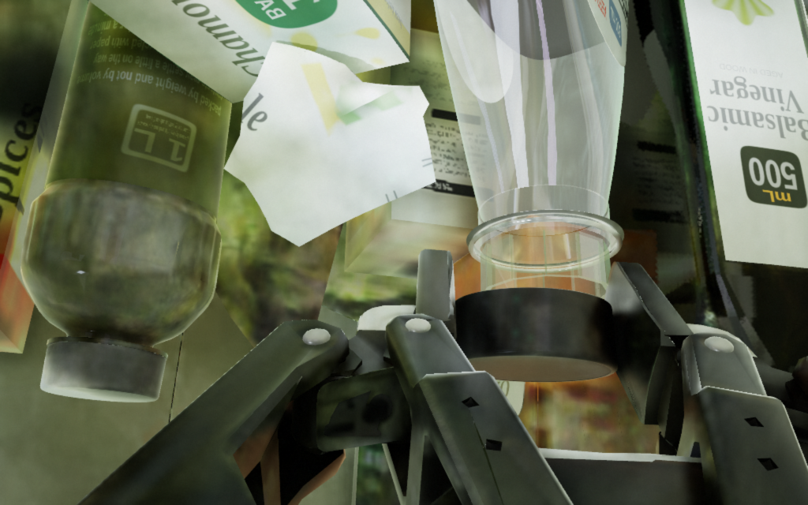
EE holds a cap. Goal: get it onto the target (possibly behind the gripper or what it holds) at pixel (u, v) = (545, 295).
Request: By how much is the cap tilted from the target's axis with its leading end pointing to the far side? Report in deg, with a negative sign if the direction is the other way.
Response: -1.7

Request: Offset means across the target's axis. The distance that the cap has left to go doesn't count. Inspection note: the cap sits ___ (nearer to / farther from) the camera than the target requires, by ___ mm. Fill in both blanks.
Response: Nearer to, 10.8 mm

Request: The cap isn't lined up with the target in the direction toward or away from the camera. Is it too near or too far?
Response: Too near
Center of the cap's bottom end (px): [529, 307]
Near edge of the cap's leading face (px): [527, 286]
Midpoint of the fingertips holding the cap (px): [525, 291]
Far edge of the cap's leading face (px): [531, 324]
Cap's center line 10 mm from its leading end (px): [530, 348]
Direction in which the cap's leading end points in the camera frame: [0.04, -0.95, 0.31]
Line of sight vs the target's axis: 73.4°
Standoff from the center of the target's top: 6.3 mm
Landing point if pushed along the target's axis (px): [528, 282]
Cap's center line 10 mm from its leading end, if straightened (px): [530, 348]
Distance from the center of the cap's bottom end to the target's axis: 11.5 mm
